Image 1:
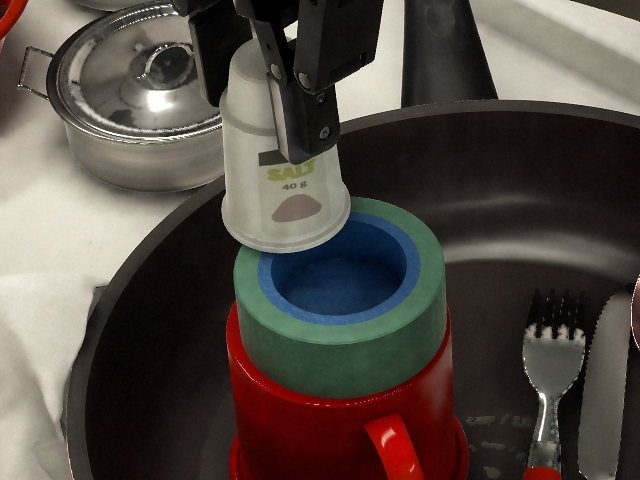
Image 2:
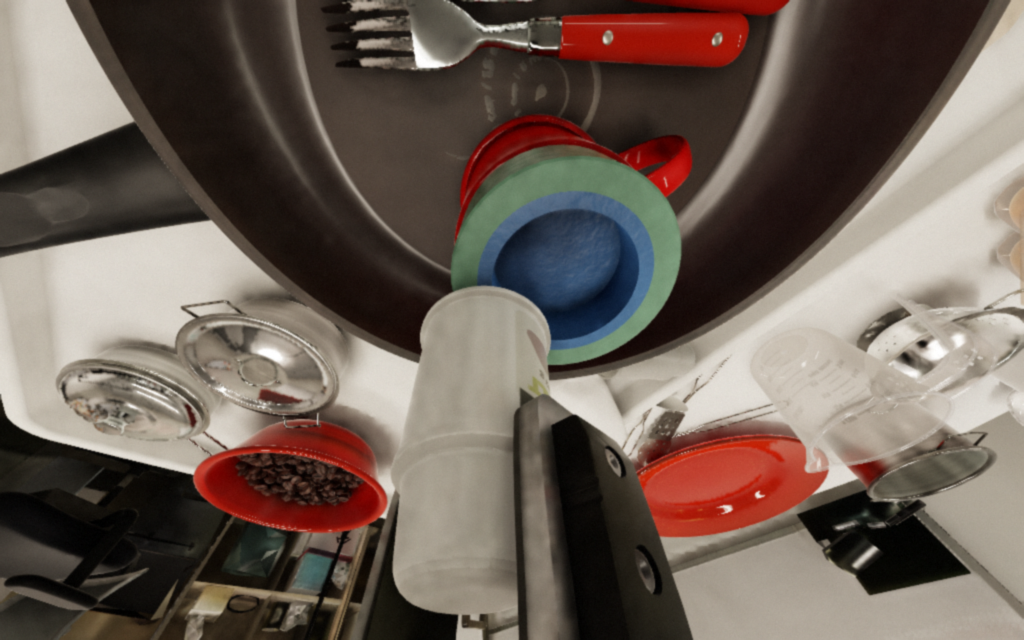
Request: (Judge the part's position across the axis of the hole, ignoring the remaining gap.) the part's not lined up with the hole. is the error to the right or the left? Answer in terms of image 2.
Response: to the left

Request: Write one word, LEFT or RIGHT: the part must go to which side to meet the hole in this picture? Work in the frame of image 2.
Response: RIGHT

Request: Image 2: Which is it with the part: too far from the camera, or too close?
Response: Too far from the camera, 19.5 mm.

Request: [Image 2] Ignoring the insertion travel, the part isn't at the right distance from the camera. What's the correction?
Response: Bring it closer to the camera.
